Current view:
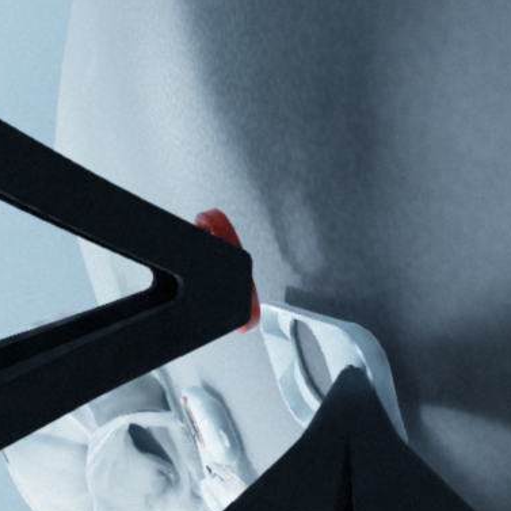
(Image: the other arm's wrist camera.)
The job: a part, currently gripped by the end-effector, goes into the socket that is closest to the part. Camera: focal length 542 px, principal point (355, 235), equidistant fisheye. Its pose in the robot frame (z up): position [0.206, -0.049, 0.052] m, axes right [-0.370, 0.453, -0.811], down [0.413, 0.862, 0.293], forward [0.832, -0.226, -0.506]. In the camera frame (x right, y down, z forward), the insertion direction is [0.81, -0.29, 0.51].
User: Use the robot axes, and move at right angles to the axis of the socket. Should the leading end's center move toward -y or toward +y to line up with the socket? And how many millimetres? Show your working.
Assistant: Move toward the bottom of the picture ≈ 31.6 mm, along [0.15, 0.99, 0.00]
Move away from the viewer ≈ 2.7 mm, along [0.99, -0.15, 0.00]
y: 31.6 × 0.99 + 2.7 × -0.15 = 30.9 mm
So: +y, 30.9 mm

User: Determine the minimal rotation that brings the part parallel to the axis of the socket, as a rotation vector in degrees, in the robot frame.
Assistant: [1, 0, 0]

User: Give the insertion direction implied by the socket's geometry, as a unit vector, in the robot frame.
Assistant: [0.00, 0.00, -1.00]

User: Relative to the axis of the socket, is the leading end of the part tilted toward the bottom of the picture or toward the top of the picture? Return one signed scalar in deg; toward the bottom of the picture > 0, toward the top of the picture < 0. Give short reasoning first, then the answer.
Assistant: Leading end at (233, 268)
10 mm back along its center line: (193, 284)
If it were straight, that would be at (192, 283)
The difference has a component of 1.0 px toward the bottom of the picture
At about 4.6 px/mm, that's 1.0 / 4.6 = 0.2 mm
Its rear end leans asin(0.2 / 10) = 1° that way, so its leading end points toward the top of the picture
So: -1

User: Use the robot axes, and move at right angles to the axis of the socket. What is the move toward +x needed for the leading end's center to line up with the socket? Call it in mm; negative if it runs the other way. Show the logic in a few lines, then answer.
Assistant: Move toward the bottom of the picture ≈ 31.6 mm, along [0.15, 0.99, 0.00]
Move away from the viewer ≈ 2.7 mm, along [0.99, -0.15, 0.00]
x: 31.6 × 0.15 + 2.7 × 0.99 = 7.4 mm
So: 7.4

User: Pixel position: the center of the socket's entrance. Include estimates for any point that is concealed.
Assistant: (318, 384)

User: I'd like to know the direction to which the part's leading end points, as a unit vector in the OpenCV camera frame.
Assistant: [0.80, -0.31, 0.51]

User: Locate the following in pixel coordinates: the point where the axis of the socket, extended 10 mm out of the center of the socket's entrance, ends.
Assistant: (281, 402)

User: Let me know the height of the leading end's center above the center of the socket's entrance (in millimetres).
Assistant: 8.9 mm

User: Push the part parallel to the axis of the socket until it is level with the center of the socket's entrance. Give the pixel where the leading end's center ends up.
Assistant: (268, 256)
